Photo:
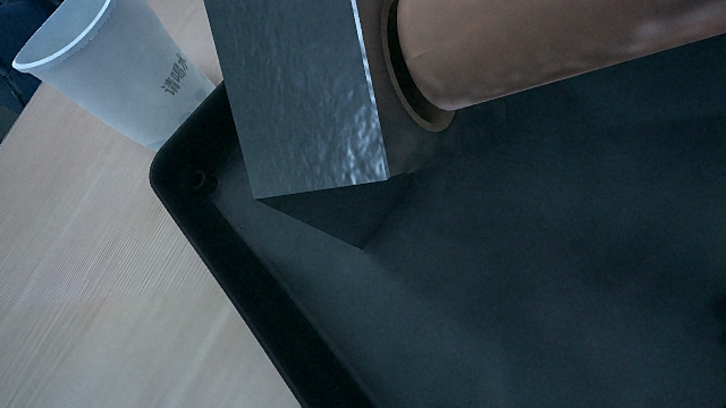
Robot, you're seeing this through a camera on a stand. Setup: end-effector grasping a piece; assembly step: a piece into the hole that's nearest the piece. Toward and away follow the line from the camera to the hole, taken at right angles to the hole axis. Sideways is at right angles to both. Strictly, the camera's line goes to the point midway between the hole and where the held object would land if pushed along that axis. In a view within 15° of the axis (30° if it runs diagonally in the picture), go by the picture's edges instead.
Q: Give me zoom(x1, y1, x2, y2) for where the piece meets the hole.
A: zoom(290, 0, 580, 290)
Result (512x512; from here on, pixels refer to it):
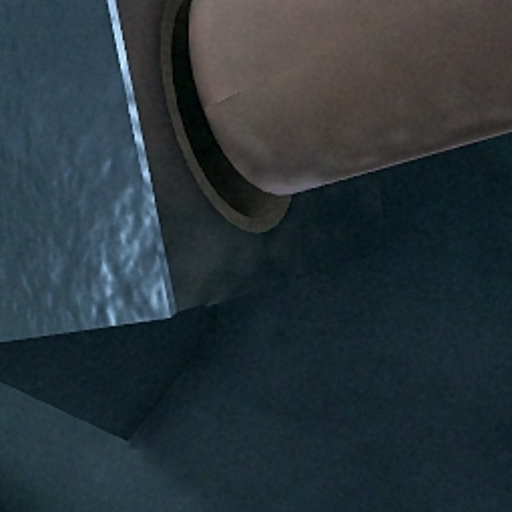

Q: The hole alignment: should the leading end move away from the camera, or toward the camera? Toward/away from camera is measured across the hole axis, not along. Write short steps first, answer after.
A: Leading end at (256, 83), hole at (239, 106)
Gap along the axis ≈ 3.5 mm
Pushed straight in, it lands at (232, 93)
Its miss has a component of 3.4 px toward the camera
Scale that way ≈ 3.62 px/mm
Offset = 3.4 / 3.62 = 0.9 mm
Answer: Away

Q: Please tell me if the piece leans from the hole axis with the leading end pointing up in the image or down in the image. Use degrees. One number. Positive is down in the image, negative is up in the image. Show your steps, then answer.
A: Leading end at (256, 83)
20 mm back along its center line: (427, 5)
If it were straight, that would be at (432, 9)
The difference has a component of 4.9 px up in the image
At about 10.72 px/mm, that's 4.9 / 10.72 = 0.5 mm
Its tail end leans asin(0.5 / 20) = 1° that way, so its leading end points down in the image
Answer: 1

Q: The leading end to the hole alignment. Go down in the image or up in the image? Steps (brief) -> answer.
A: Leading end at (256, 83), hole at (239, 106)
Gap along the axis ≈ 3.5 mm
Pushed straight in, it lands at (232, 93)
Its miss has a component of 14.6 px up in the image
Scale that way ≈ 8.2 px/mm
Offset = 14.6 / 8.2 = 1.8 mm
Answer: Down

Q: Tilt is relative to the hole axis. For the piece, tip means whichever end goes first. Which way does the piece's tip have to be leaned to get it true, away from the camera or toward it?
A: Toward

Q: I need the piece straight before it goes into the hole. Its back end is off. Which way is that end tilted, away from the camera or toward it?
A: Toward the camera.
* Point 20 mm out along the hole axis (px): (401, 41)
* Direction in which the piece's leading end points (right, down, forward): [-0.70, 0.06, 0.71]
